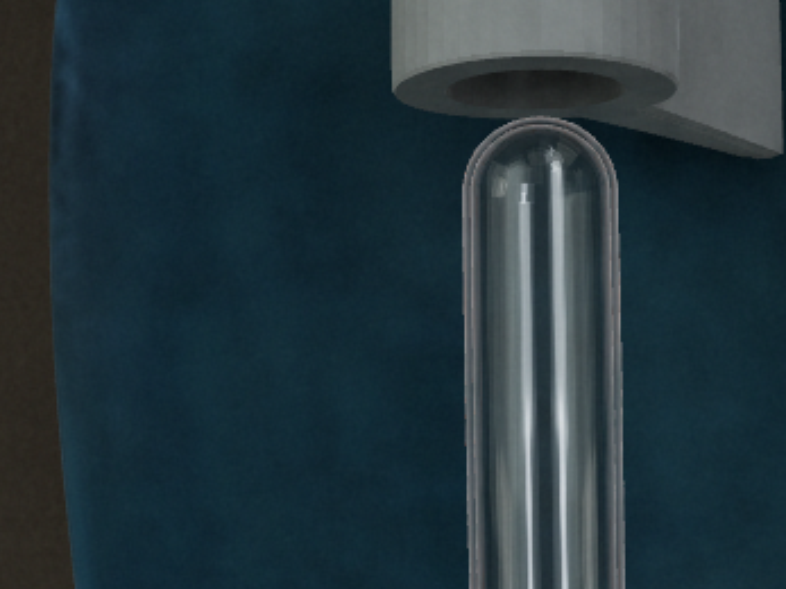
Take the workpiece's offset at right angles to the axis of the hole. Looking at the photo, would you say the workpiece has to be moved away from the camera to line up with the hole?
Yes

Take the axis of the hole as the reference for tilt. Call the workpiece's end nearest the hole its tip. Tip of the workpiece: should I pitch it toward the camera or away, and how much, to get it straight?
Toward, 7.3°

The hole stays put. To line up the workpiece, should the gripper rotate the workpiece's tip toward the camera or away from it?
Rotate the tip 7.3° toward the camera.
